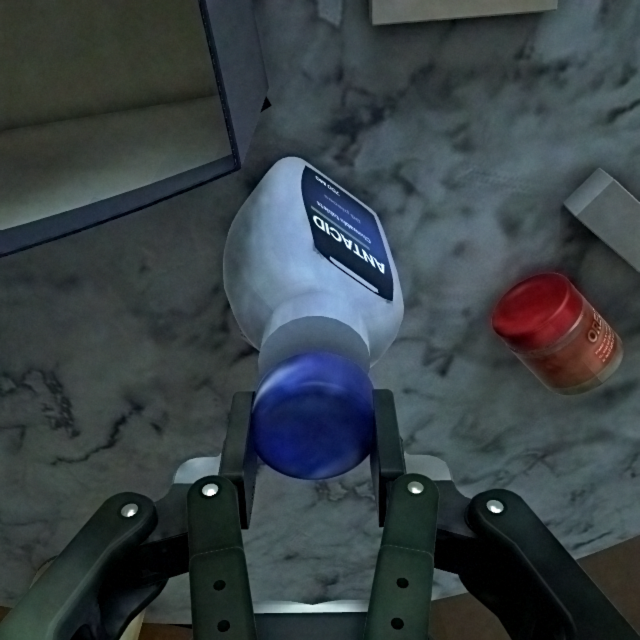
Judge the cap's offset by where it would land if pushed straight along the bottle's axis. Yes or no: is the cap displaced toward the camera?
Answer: No
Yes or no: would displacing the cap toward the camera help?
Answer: Yes
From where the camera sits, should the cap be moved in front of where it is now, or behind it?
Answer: in front
